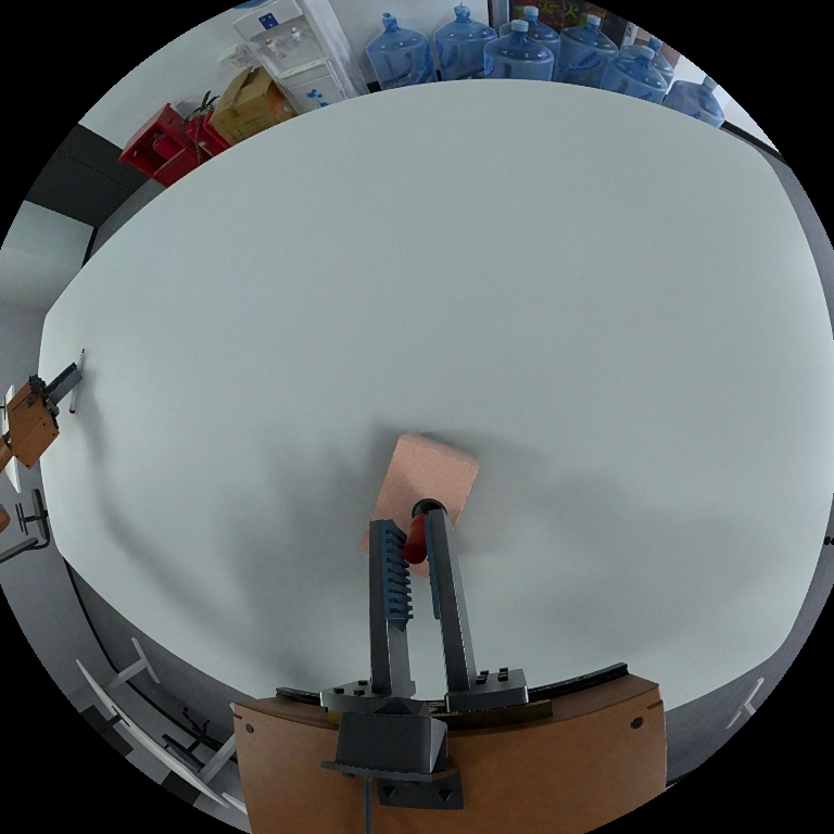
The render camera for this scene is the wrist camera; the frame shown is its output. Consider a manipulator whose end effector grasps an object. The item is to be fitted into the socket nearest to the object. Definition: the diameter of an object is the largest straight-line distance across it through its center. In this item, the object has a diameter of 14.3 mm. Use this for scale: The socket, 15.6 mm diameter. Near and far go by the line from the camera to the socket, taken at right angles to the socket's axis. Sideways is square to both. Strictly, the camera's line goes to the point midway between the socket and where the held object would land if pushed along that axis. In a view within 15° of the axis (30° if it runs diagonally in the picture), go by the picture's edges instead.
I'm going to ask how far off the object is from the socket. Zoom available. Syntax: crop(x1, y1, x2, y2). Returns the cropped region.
crop(360, 470, 470, 580)
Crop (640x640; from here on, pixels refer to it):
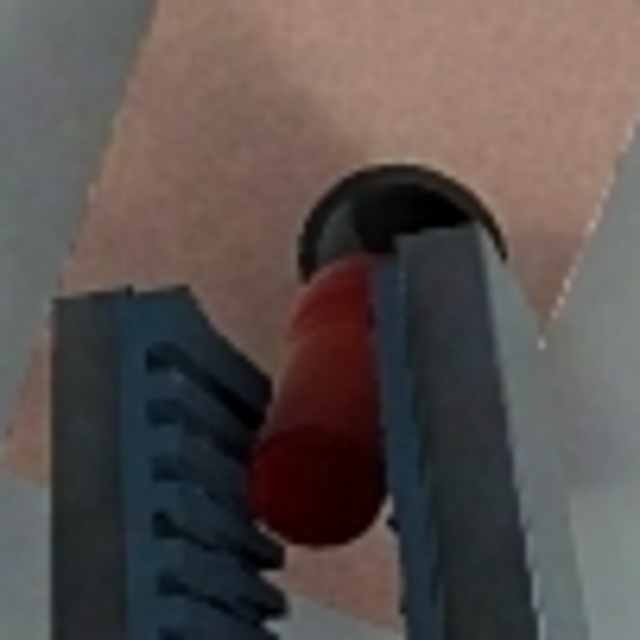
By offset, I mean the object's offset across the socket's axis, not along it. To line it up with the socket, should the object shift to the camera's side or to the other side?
the camera's side
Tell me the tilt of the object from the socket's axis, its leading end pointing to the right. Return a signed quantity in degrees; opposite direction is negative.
-1.4
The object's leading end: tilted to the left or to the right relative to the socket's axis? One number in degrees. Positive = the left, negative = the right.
+1.4
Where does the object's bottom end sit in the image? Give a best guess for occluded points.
[374, 327]
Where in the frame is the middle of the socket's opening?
[401, 263]
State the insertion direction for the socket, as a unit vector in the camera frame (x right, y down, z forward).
[0.18, -0.02, 0.98]
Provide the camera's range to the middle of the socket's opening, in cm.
16.7 cm
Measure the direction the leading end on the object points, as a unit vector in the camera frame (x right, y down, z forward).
[0.16, -0.03, 0.99]
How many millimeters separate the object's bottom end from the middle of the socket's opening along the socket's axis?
8 mm
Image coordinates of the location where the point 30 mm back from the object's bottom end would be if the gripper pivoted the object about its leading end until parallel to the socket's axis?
[310, 472]
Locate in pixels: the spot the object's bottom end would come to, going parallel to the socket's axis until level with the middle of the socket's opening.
[388, 296]
